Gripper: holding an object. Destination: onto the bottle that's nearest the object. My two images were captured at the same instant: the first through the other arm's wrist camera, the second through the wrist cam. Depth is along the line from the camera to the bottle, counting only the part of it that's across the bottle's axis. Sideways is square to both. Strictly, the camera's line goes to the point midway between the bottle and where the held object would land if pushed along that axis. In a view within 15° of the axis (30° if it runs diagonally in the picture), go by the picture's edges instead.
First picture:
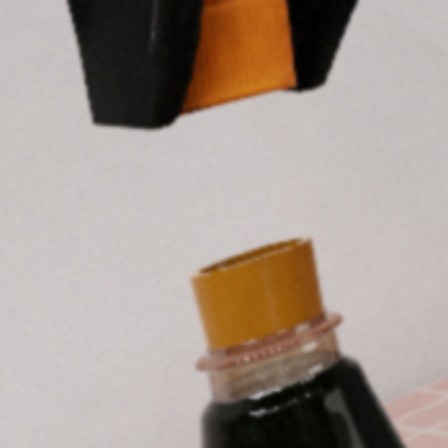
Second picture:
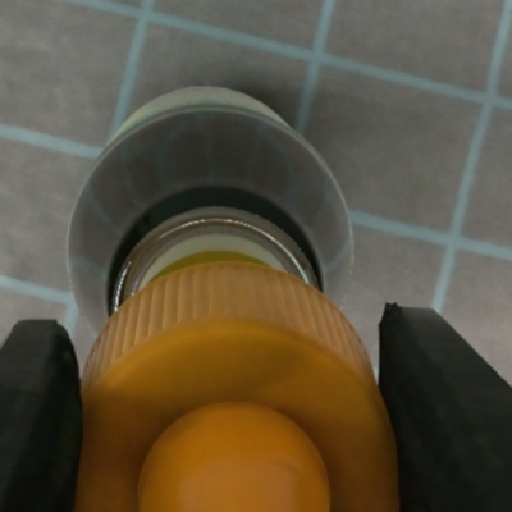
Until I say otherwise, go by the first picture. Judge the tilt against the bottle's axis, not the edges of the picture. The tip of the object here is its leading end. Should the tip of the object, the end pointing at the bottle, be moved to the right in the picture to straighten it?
Yes
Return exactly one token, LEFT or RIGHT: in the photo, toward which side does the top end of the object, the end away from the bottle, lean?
RIGHT
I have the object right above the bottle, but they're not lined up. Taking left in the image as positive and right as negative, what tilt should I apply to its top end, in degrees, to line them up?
2°
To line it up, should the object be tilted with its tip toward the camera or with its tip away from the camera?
Tilt it 2° with its tip toward the camera.
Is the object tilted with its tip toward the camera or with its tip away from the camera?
It's tilted 2° with its tip away from the camera.
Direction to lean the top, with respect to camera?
Away from the camera.
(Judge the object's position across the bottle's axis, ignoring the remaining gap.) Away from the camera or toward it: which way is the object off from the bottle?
away
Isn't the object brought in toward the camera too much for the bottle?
No
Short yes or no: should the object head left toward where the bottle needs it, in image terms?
No
